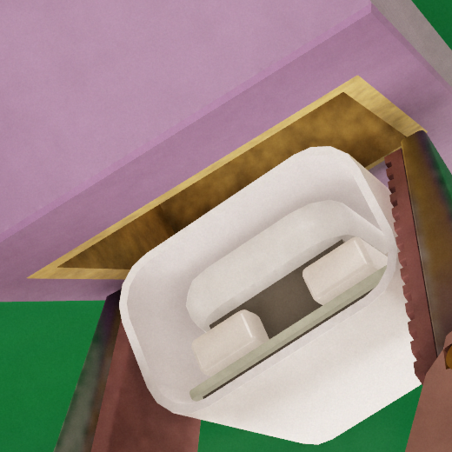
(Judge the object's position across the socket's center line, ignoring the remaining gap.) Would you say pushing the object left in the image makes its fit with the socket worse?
No
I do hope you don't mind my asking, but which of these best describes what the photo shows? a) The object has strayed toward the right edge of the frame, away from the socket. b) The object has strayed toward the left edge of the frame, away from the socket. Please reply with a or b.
a
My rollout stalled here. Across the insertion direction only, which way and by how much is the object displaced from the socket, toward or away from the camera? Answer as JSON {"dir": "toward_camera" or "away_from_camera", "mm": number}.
{"dir": "away_from_camera", "mm": 12.4}
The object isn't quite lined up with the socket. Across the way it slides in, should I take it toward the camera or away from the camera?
toward
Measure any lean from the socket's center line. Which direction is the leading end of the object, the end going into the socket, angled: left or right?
right
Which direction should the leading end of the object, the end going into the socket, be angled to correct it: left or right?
left
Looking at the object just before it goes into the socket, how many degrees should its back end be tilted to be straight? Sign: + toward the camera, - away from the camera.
-16°
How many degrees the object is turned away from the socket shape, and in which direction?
2° counterclockwise
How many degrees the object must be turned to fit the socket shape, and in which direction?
2° clockwise
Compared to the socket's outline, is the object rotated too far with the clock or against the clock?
against
